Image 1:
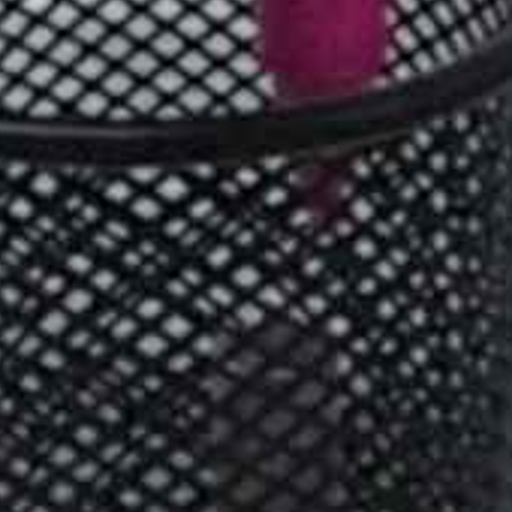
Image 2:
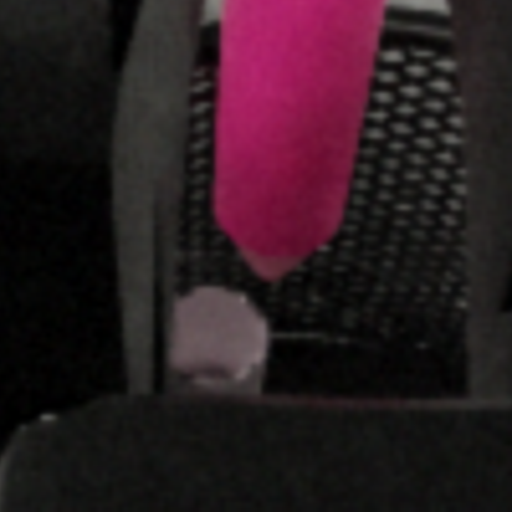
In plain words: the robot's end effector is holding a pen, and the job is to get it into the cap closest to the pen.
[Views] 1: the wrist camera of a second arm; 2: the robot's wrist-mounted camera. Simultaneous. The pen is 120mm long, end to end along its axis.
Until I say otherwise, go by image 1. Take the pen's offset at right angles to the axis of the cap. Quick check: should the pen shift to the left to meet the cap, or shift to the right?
It should shift to the left.
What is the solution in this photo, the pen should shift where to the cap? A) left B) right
A
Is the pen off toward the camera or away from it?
toward
